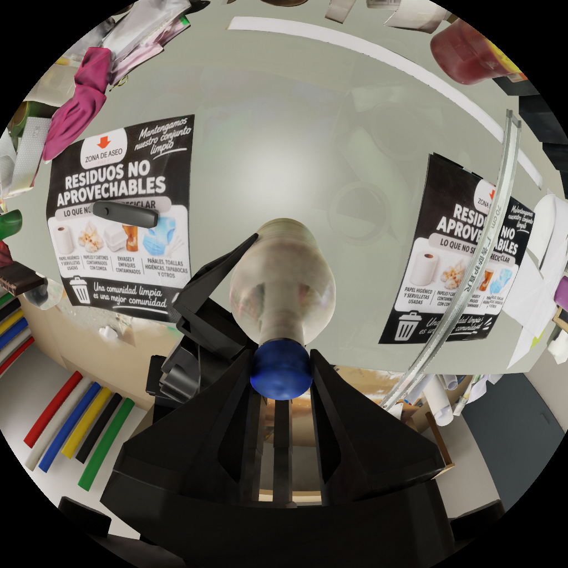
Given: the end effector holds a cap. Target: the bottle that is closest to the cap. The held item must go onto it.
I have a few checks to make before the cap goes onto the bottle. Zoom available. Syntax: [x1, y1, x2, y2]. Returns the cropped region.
[240, 310, 340, 410]
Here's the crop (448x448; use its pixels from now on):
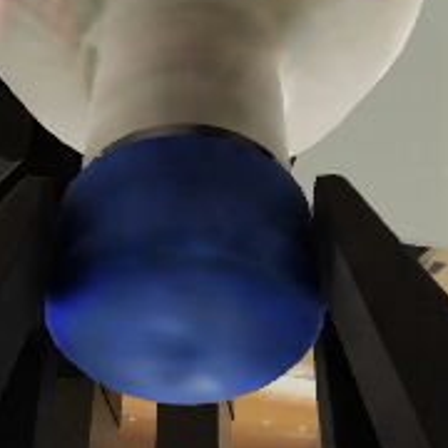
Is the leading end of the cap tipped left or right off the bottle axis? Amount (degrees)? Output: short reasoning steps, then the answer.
Leading end at (184, 230)
10 mm back along its center line: (184, 297)
If it were straight, that would be at (183, 298)
The difference has a component of 1.2 px right
At about 9.69 px/mm, that's 1.2 / 9.69 = 0.1 mm
Its rear end leans asin(0.1 / 10) = 1° that way, so its leading end points left
Answer: Left, 1°
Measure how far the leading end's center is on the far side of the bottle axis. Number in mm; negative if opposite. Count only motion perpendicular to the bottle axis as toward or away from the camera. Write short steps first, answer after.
Leading end at (184, 230), bottle at (185, 204)
Gap along the axis ≈ 2.5 mm
Pushed straight on, it lands at (185, 215)
Its miss has a component of 10.5 px away from the camera
Scale that way ≈ 6.18 px/mm
Offset = 10.5 / 6.18 = 1.7 mm
Answer: +1.7
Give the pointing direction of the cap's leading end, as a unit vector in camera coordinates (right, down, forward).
[-0.01, -0.42, 0.91]
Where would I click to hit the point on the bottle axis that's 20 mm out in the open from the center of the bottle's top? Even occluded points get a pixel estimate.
(182, 345)
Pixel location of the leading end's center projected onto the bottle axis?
(185, 220)
